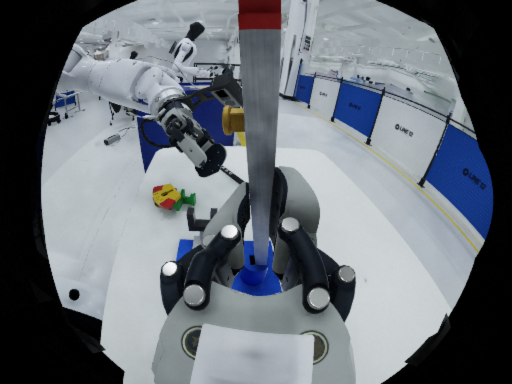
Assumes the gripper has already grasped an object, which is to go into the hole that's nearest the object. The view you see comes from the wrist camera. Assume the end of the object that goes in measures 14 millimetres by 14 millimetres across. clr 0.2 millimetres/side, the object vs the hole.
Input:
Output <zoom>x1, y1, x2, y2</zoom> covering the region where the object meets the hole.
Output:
<zoom>230, 210, 330, 310</zoom>
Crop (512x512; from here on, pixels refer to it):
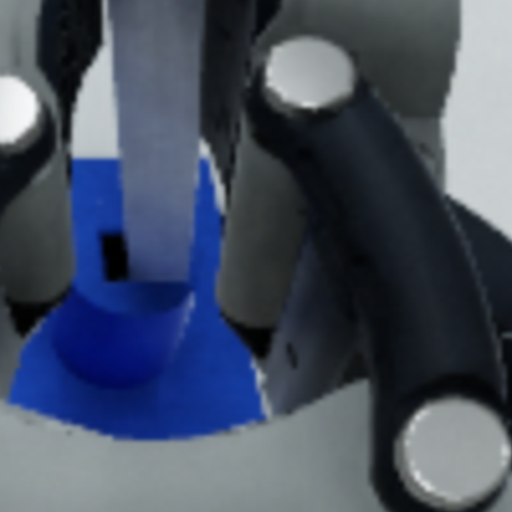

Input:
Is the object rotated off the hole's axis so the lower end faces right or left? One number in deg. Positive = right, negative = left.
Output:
4.8

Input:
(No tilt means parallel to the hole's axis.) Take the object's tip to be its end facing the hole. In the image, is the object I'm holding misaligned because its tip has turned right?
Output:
Yes

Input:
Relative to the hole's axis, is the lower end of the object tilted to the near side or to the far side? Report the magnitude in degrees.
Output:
17.1° to the far side

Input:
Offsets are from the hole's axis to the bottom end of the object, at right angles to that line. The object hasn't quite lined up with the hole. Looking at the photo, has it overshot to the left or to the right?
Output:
It has overshot to the right.

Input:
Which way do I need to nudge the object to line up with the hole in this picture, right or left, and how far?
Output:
Left, 6.5 mm

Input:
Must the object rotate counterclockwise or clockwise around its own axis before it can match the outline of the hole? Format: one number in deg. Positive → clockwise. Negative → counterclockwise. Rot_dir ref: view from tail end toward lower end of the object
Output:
-8.3

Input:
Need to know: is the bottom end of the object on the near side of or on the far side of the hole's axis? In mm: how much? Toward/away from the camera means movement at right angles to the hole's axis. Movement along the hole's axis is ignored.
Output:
1.3 mm to the near side

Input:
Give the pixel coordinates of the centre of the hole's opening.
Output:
(132, 254)

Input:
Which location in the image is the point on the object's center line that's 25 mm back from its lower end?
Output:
(159, 219)

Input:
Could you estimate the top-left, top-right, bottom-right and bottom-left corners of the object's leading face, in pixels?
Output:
(131, 227), (188, 228), (187, 282), (129, 281)

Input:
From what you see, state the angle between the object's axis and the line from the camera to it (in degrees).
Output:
18.3

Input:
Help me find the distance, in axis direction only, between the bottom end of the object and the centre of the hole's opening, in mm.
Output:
4.4

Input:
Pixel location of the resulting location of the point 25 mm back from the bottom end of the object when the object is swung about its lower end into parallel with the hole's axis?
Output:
(175, 193)

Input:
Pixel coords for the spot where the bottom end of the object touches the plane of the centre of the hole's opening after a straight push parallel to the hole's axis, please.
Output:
(156, 264)
